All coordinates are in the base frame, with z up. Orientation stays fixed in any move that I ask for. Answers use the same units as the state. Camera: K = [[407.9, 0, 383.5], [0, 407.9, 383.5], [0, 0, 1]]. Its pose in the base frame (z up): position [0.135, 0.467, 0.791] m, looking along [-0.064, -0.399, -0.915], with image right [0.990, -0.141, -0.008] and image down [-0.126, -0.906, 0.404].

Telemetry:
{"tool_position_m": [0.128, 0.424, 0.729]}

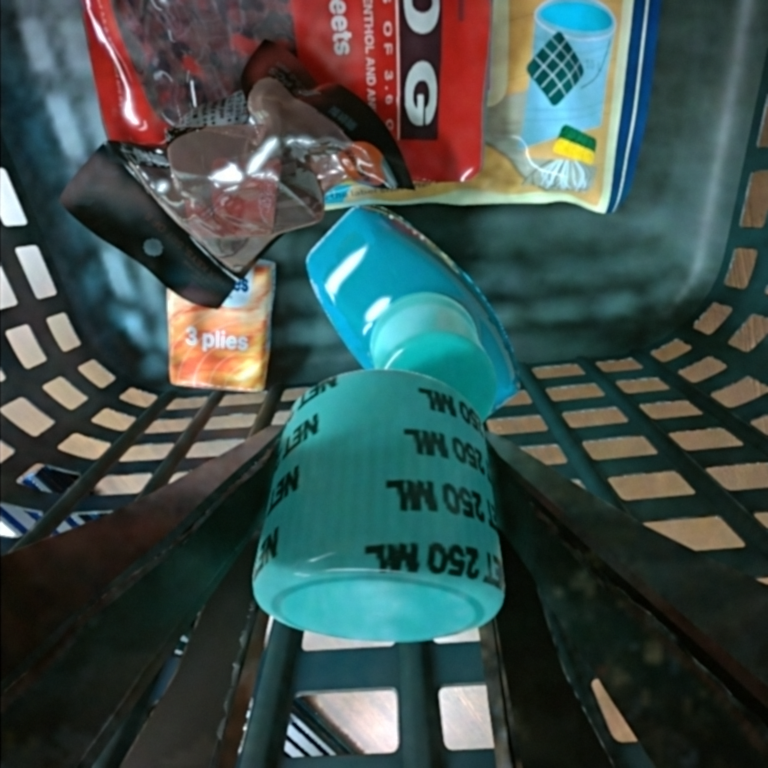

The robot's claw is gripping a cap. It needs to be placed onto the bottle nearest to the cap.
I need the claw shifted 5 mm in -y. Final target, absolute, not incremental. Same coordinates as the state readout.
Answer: [0.128, 0.419, 0.729]
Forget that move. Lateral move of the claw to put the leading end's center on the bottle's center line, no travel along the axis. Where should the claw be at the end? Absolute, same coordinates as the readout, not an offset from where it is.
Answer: [0.138, 0.425, 0.729]
